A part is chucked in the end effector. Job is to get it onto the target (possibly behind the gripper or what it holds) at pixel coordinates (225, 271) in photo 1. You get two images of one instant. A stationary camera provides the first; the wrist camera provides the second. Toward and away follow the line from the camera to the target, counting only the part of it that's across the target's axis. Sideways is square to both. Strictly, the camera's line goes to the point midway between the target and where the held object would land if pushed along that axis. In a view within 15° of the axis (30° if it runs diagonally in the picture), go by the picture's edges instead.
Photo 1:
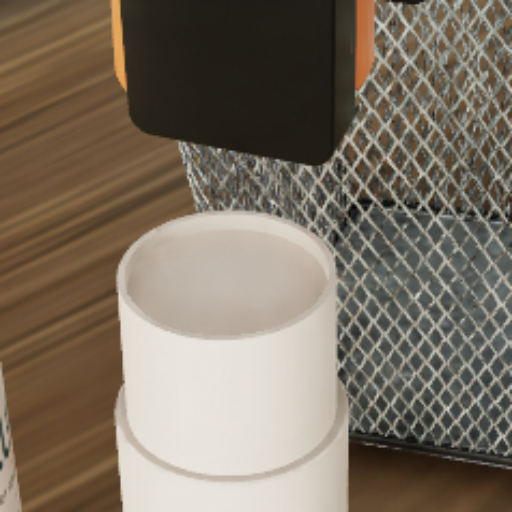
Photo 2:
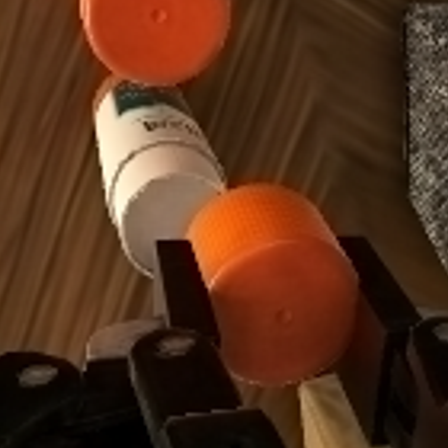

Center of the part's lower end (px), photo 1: (243, 58)
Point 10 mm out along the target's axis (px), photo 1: (222, 196)
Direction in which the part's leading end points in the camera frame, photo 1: [0.09, 0.77, 0.63]
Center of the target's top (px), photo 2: (178, 228)
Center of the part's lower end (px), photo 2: (256, 254)
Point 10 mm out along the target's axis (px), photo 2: (185, 247)
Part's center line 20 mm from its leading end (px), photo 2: (278, 303)
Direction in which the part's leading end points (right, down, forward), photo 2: [-0.02, -0.41, 0.91]
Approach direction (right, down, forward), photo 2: [-0.04, -0.38, 0.92]
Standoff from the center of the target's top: 1.98 cm
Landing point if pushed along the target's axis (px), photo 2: (237, 217)
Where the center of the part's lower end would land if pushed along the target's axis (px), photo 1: (248, 209)
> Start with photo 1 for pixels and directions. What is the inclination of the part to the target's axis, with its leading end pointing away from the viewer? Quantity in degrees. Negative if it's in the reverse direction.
2
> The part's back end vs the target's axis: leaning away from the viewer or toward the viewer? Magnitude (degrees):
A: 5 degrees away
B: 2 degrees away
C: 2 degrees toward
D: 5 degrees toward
C
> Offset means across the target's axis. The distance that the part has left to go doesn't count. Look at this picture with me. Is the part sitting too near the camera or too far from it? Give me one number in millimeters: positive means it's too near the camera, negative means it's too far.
-11.8 mm
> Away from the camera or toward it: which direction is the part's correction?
Toward the camera.
